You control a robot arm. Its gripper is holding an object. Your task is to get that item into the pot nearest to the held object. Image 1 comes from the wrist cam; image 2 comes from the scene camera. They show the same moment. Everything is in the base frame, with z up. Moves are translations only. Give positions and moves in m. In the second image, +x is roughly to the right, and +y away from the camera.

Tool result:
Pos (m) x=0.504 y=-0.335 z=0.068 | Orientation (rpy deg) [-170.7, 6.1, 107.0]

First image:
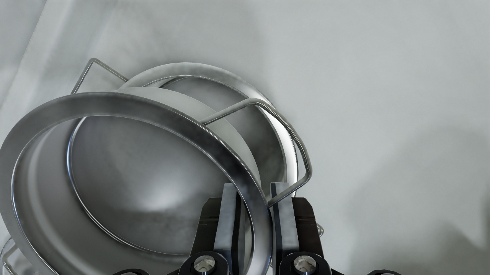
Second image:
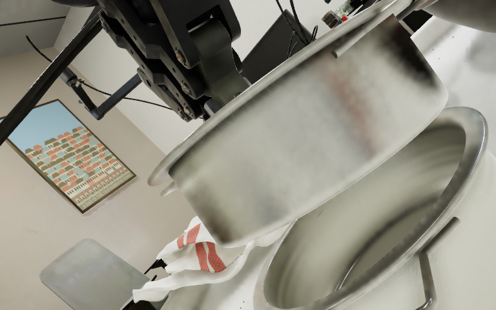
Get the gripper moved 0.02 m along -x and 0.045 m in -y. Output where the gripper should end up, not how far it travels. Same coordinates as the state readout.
x=0.484 y=-0.380 z=0.068

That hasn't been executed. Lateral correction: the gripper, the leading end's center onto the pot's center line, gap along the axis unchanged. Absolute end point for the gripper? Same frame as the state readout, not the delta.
x=0.502 y=-0.328 z=0.068
